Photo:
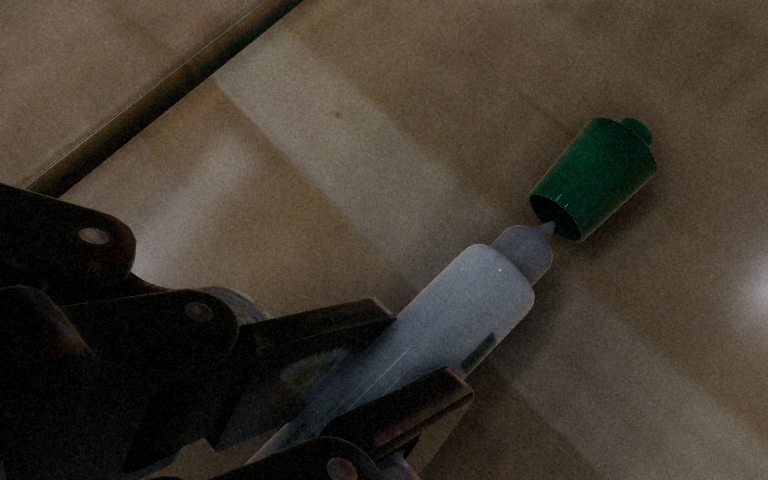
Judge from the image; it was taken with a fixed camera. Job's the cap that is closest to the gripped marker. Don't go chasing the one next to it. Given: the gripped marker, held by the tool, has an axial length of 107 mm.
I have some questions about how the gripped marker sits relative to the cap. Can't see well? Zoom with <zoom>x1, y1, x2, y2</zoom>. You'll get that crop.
<zoom>410, 170, 640, 400</zoom>
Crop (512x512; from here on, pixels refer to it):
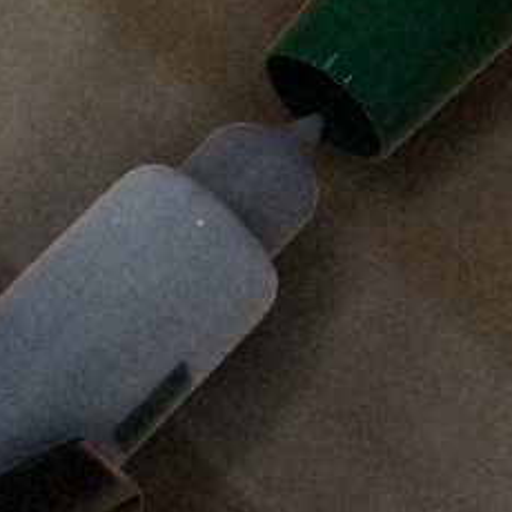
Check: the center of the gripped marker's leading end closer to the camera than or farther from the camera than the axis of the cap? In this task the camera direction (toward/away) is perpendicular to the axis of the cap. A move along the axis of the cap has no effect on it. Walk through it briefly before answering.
Leading end at (319, 118), cap at (322, 106)
Gap along the axis ≈ 2.6 mm
Pushed straight in, it lands at (337, 98)
Its miss has a component of 15.5 px closer to the camera
Scale that way ≈ 3.88 px/mm
Offset = 15.5 / 3.88 = 4.0 mm
Answer: closer
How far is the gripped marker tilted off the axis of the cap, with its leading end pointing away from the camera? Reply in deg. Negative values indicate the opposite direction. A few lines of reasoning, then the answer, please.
Leading end at (319, 118)
30 mm back along its center line: (95, 342)
If it were straight, that would be at (98, 350)
The difference has a component of 3.0 px closer to the camera
At about 1.49 px/mm, that's 3.0 / 1.49 = 2.0 mm
Its rear end leans asin(2.0 / 30) = 4° that way, so its leading end points farther from the camera
Answer: 4
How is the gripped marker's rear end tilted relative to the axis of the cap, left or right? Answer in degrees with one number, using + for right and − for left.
-1
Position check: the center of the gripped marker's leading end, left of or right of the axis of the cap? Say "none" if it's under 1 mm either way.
none
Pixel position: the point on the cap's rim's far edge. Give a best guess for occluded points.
(305, 124)
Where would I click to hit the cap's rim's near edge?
(341, 86)
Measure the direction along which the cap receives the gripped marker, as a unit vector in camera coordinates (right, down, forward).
[0.70, -0.70, 0.15]
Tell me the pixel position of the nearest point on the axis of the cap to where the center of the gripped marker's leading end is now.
(304, 125)
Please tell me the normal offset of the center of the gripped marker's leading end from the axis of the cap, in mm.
4.0
